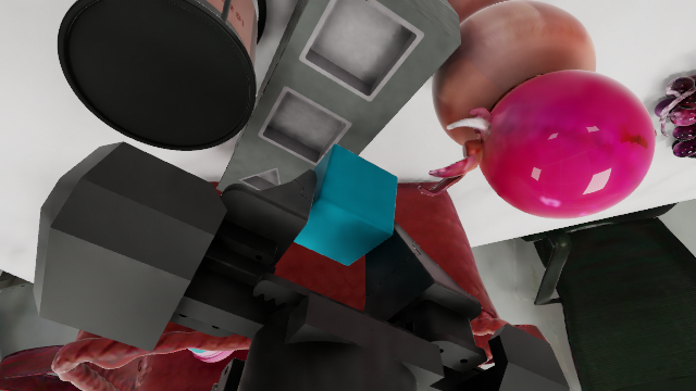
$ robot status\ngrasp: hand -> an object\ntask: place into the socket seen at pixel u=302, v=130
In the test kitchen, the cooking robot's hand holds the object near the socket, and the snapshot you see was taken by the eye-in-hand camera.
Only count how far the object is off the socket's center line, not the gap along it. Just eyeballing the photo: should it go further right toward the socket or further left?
It should go further left.

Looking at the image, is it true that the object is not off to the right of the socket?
No
